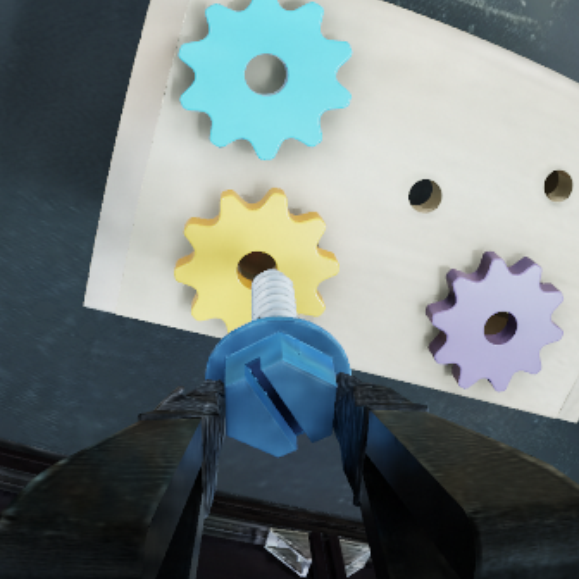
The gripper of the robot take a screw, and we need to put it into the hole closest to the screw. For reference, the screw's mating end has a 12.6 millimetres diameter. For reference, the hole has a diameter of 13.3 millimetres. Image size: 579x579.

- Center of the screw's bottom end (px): [270, 285]
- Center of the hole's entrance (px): [257, 271]
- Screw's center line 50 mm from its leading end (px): [276, 387]
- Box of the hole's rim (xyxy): [236, 251, 277, 290]
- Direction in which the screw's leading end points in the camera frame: [-0.02, -0.59, 0.81]
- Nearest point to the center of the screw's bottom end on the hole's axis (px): [259, 292]
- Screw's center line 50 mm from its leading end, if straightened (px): [282, 363]

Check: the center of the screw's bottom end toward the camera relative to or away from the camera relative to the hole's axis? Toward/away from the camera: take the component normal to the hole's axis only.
Toward

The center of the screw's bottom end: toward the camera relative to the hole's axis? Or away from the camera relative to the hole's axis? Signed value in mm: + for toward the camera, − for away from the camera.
1.7

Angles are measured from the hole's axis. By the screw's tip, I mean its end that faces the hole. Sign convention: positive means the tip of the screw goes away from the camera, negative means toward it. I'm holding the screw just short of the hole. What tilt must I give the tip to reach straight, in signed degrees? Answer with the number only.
7

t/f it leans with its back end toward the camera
false

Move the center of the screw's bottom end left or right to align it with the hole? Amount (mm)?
Left, 3.3 mm

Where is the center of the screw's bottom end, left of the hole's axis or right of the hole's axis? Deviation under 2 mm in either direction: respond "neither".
Right

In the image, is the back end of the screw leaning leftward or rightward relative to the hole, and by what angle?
Leftward, 3°

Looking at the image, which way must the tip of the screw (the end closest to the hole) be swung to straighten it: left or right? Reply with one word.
left
